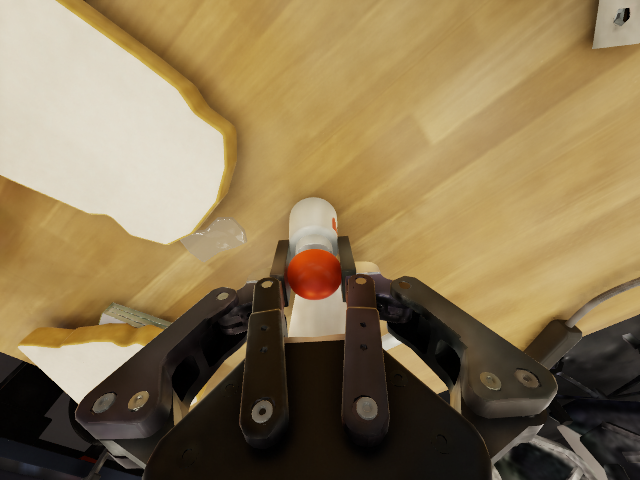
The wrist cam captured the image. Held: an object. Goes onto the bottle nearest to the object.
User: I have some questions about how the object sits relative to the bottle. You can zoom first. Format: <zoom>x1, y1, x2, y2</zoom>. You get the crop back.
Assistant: <zoom>250, 210, 350, 310</zoom>
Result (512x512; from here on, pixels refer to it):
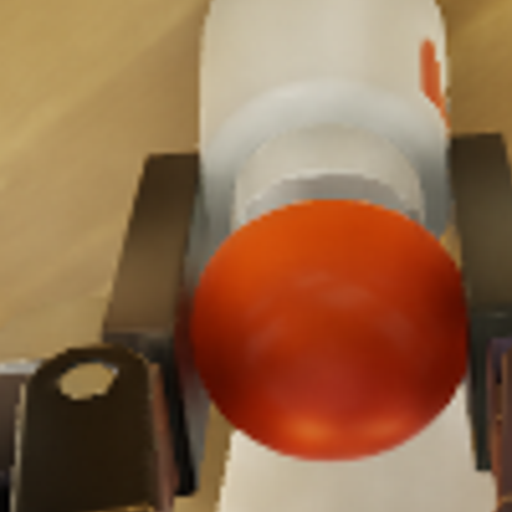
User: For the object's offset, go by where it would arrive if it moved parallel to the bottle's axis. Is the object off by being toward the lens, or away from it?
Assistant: Away from the lens, 3 mm.
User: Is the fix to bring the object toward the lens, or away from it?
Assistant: Toward the lens, 3 mm.
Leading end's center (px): (331, 315)
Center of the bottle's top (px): (329, 254)
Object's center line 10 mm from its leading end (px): (331, 372)
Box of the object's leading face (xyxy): [193, 195, 469, 425]
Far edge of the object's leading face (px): (334, 425)
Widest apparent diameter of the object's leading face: 276 px
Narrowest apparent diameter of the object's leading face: 229 px
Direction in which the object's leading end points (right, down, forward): [-0.02, -0.46, 0.89]
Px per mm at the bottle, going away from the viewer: 7.3
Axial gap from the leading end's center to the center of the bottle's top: 7 mm
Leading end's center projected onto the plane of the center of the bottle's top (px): (330, 277)
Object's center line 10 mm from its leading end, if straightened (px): (333, 378)
